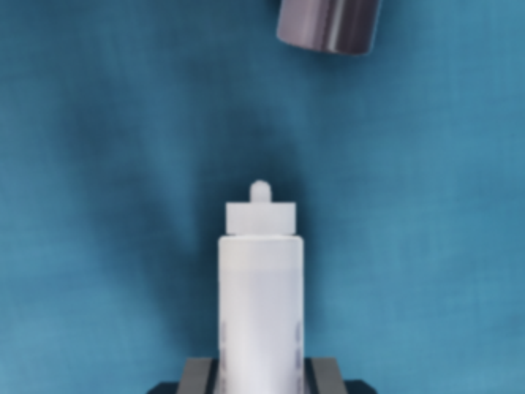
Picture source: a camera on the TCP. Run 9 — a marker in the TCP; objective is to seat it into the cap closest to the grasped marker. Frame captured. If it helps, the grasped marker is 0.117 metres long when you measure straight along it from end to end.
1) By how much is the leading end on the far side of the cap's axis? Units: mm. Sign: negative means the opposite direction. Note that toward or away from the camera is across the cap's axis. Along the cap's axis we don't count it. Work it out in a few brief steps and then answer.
Leading end at [260, 180], cap at [323, 44]
Gap along the axis ≈ 28.6 mm
Pushed straight in, it lands at [284, 37]
Its miss has a component of 0.0 px further from the camera
Scale that way ≈ 0.84 px/mm
Offset = 0.0 / 0.84 = 0.0 mm
Final answer: 0.0

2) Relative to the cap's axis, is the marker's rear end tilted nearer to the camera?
Yes

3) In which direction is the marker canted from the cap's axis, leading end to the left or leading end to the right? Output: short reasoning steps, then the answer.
Leading end at [260, 180]
30 mm back along its center line: [261, 330]
If it were straight, that would be at [239, 310]
The difference has a component of 25.3 px to the right
At about 4.8 px/mm, that's 25.3 / 4.8 = 5.3 mm
Its rear end leans asin(5.3 / 30) = 10° that way, so its leading end points to the left
Final answer: Left
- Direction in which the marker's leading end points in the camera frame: [0.00, -1.00, -0.02]
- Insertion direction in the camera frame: [0.16, -0.92, -0.37]
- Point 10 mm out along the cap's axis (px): [313, 97]
